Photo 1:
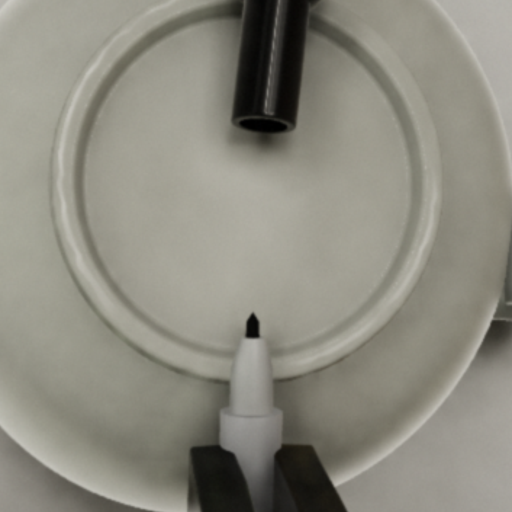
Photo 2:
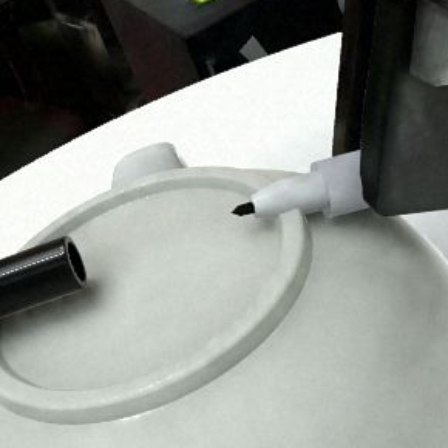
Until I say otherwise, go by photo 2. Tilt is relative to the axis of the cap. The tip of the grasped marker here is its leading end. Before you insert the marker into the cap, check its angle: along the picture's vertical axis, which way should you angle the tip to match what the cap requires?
Down
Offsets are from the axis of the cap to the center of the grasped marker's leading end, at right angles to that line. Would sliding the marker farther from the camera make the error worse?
Yes
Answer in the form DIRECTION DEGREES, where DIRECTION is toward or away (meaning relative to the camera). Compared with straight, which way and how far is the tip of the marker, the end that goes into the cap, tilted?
toward 12
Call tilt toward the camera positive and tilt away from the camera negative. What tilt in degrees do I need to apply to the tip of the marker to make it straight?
-12°
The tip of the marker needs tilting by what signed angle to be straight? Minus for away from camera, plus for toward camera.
-12°
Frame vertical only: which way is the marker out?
Toward the bottom
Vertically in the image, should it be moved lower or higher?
Higher
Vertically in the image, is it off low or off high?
Low
